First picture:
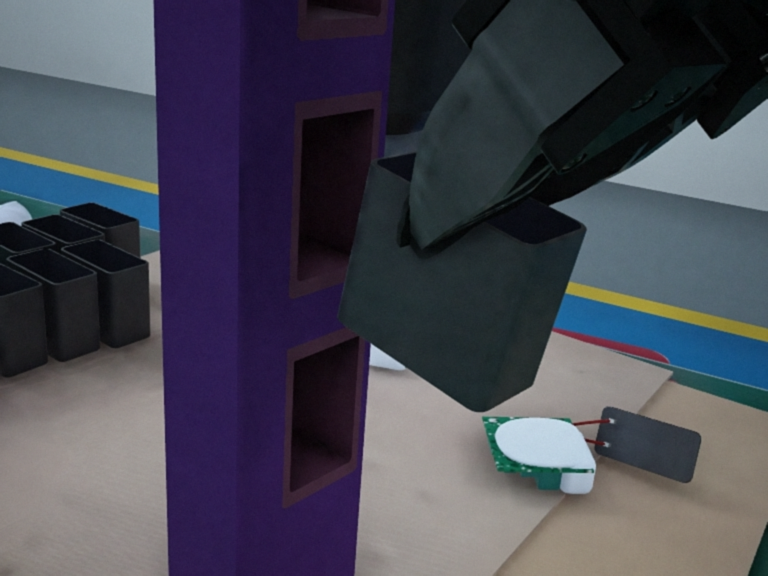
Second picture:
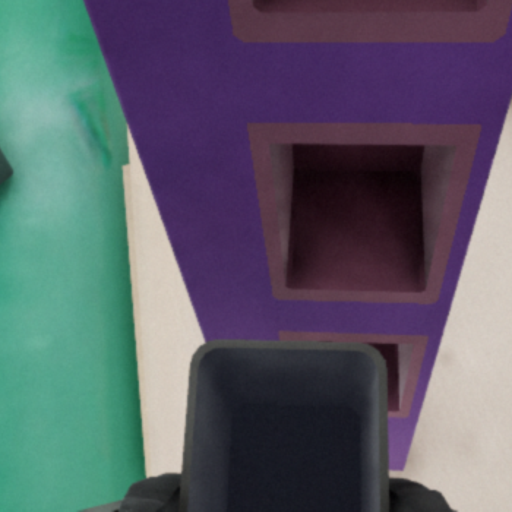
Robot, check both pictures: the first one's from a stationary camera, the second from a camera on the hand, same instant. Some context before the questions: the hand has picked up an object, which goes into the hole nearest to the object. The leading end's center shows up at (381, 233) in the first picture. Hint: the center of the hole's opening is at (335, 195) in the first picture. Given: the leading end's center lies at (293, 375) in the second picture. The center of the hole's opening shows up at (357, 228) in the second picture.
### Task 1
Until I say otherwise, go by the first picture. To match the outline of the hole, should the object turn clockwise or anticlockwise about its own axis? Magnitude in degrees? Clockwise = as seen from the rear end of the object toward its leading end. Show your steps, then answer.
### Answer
Across its leading end, its midline runs from (364, 306) to (399, 153)
Matched to the hole, that would run from (365, 306) to (398, 153)
So it's rolled about 1° clockwise
=> Anticlockwise, 1 degree

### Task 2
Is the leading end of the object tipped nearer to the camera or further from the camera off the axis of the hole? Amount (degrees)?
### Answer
Nearer, 5 degrees

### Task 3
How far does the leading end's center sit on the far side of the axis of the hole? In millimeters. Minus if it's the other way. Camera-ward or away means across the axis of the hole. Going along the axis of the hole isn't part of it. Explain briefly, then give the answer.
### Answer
The first picture: leading end at (381, 233), hole at (335, 195)
The second picture: leading end at (293, 375), hole at (357, 228)
Let g be the gap along the axis, d the offset away from the first picture's camera, and s the offset downward in the first picture
s ≈ 6.1 mm
In the first picture it looks 15.9 mm out along the axis: 0.74 g + 0.67 d - 0.01 s = 15.9
In the second picture it looks -11.0 mm across the axis (right is positive): 0.9 d - 0.43 s = -11.0
Solving: g = 30.0 mm, d = -9.3 mm
=> -9.3

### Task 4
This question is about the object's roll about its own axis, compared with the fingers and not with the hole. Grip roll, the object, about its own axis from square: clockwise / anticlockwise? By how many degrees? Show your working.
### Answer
Across its leading end, its midline runs from (364, 306) to (399, 153)
Square in the fingers, that would run from (363, 307) to (400, 153)
So it's rolled about 1° anticlockwise
=> Anticlockwise, 1 degree

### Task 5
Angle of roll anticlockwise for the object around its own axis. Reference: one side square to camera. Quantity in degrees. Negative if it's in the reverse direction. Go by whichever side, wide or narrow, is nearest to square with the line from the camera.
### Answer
+29
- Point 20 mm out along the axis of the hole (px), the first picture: (382, 211)
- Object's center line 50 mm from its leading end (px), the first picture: (520, 315)
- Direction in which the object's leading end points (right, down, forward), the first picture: [-0.72, -0.45, 0.52]
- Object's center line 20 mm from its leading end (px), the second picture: (289, 494)
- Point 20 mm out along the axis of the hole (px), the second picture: (356, 322)
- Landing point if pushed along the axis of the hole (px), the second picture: (301, 232)
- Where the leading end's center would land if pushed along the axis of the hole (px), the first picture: (310, 206)
